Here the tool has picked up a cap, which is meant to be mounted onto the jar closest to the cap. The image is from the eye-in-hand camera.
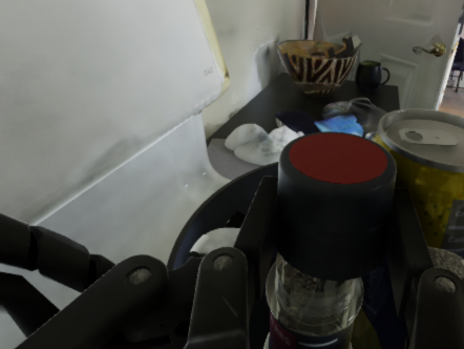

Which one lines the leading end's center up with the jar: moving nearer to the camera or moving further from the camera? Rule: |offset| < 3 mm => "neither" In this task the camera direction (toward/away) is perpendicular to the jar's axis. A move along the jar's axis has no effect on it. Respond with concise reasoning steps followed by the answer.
Leading end at [331, 232], jar at [317, 260]
Gap along the axis ≈ 15.3 mm
Pushed straight on, it lands at [327, 261]
Its miss has a component of 0.0 px nearer to the camera
Scale that way ≈ 2.03 px/mm
Offset = 0.0 / 2.03 = 0.0 mm
So: neither
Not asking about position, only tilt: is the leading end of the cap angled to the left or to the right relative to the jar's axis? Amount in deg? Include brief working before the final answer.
Leading end at [331, 232]
30 mm back along its center line: [337, 164]
If it were straight, that would be at [338, 165]
The difference has a component of 1.1 px to the left
At about 2.86 px/mm, that's 1.1 / 2.86 = 0.4 mm
Its back end leans asin(0.4 / 30) = 1° that way, so its leading end points to the right
So: 1° right
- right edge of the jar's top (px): [358, 265]
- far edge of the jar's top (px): [320, 230]
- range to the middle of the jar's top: 14.6 cm
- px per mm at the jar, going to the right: 2.5
